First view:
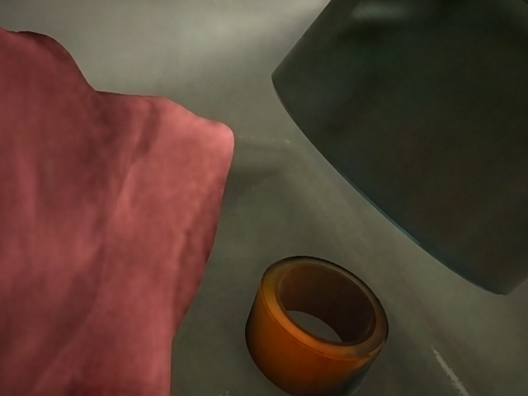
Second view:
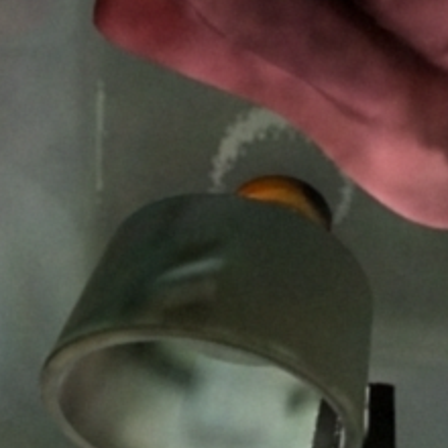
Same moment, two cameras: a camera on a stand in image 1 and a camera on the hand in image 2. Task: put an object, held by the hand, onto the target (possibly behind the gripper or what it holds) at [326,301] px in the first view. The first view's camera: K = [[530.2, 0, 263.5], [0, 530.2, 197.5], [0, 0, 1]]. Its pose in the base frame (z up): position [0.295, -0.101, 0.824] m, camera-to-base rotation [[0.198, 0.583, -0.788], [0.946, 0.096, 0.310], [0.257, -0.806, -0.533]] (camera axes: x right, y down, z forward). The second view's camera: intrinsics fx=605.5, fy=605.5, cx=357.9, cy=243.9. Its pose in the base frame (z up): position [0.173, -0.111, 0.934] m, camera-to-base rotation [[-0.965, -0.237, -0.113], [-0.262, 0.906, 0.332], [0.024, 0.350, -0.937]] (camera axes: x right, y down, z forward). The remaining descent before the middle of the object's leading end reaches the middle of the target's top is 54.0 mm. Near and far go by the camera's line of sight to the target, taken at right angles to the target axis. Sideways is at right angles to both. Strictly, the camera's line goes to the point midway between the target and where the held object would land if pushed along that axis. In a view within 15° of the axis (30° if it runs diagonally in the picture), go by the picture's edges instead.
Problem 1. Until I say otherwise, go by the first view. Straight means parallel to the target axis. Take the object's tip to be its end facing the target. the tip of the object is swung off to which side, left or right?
left
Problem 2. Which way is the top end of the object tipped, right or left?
It's tipped right.
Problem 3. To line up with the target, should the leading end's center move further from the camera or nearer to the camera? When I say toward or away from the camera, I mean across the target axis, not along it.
further
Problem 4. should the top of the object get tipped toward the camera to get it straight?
yes
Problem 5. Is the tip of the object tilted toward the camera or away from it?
toward
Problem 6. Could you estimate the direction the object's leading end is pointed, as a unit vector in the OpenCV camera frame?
[-0.63, 0.70, 0.35]
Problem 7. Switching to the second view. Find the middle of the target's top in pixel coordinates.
(272, 243)
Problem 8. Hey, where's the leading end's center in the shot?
(240, 297)
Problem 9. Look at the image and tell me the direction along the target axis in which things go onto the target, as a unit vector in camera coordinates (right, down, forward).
[-0.02, -0.35, 0.94]
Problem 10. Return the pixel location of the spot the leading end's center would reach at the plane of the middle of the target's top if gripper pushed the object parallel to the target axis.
(262, 238)
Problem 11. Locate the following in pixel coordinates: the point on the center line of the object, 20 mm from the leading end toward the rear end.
(226, 348)
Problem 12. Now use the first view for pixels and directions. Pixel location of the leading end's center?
(390, 175)
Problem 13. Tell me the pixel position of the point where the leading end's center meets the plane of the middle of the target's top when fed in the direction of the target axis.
(328, 311)
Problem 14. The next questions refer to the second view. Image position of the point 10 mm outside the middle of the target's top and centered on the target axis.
(269, 252)
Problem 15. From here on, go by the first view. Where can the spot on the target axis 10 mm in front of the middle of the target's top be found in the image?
(335, 279)
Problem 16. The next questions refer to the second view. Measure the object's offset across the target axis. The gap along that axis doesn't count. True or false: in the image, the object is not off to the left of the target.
False
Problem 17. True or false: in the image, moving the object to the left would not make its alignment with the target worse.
False
